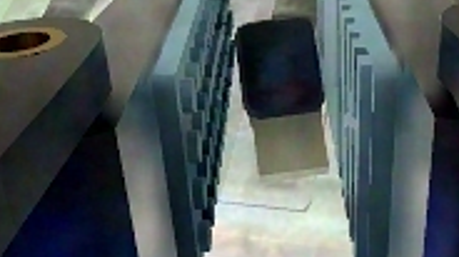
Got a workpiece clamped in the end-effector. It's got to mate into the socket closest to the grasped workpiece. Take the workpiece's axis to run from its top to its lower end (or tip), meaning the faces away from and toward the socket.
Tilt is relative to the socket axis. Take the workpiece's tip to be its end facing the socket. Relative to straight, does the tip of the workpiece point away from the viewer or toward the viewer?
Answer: away

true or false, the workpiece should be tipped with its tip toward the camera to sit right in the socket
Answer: true

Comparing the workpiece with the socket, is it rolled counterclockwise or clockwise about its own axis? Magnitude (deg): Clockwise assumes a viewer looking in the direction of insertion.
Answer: Counterclockwise, 17.3°

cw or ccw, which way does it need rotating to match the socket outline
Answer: cw

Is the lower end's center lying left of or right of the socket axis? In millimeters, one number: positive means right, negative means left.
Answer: 2.5

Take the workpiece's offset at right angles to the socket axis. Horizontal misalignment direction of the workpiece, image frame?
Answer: right

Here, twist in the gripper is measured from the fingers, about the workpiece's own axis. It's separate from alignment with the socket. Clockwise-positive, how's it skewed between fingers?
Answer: -5.5°

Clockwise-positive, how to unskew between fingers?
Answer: +5.5°
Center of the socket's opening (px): [274, 124]
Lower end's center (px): [283, 105]
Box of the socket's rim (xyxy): [203, 53, 337, 210]
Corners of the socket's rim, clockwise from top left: [244, 53], [337, 58], [309, 210], [203, 198]
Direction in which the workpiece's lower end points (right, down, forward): [0.06, 0.32, 0.95]
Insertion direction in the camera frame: [0.16, 0.54, 0.83]
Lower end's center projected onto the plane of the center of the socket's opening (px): [287, 123]
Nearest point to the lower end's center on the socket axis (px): [269, 106]
